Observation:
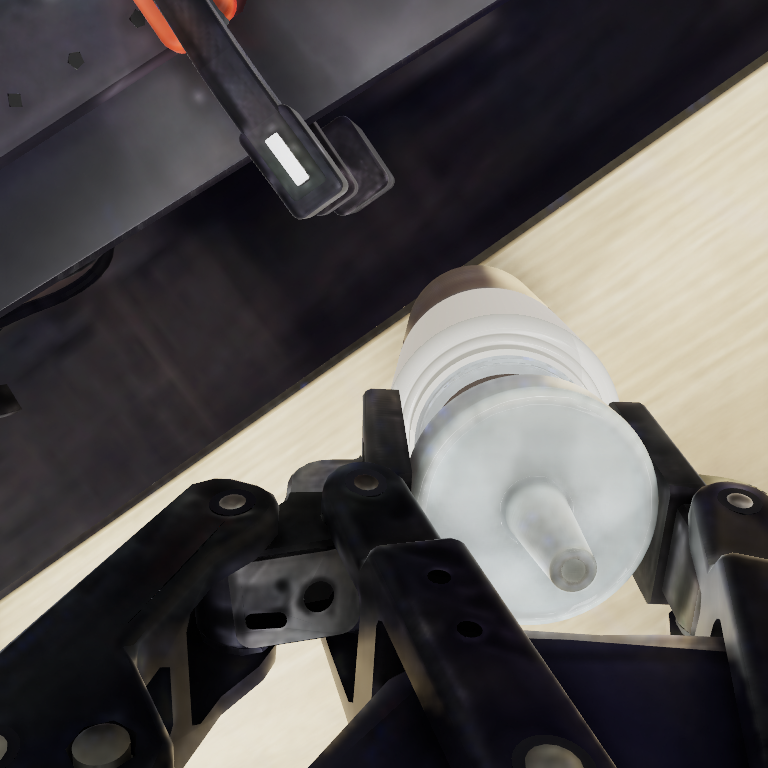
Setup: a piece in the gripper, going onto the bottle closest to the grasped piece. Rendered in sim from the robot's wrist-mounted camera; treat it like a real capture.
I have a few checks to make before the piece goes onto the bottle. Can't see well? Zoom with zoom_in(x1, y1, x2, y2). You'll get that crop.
zoom_in(350, 230, 730, 610)
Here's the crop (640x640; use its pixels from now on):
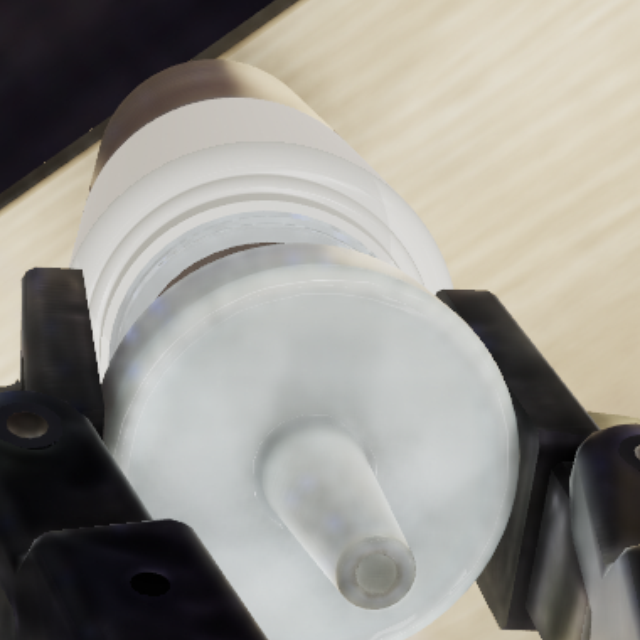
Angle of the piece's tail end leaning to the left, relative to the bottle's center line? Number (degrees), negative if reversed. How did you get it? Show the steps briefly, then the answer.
Leading end at (290, 437)
30 mm back along its center line: (366, 554)
If it were straight, that would be at (325, 560)
The difference has a component of 41.0 px to the right
At about 12.58 px/mm, that's 41.0 / 12.58 = 3.3 mm
Its tail end leans asin(3.3 / 30) = 6° that way, so its leading end points to the left
Answer: -6
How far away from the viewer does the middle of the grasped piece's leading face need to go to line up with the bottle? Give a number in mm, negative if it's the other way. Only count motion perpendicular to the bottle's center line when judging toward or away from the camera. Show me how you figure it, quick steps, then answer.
Leading end at (290, 437), bottle at (265, 373)
Gap along the axis ≈ 18.2 mm
Pushed straight on, it lands at (275, 384)
Its miss has a component of 12.5 px away from the viewer
Scale that way ≈ 8.56 px/mm
Offset = 12.5 / 8.56 = 1.5 mm
Answer: -1.5
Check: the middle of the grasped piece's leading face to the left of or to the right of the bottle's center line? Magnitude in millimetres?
Right, 0.8 mm
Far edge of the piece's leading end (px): (339, 615)
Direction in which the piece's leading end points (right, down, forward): [-0.05, -0.19, 0.98]
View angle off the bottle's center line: 17°
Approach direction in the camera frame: [0.06, -0.21, 0.98]
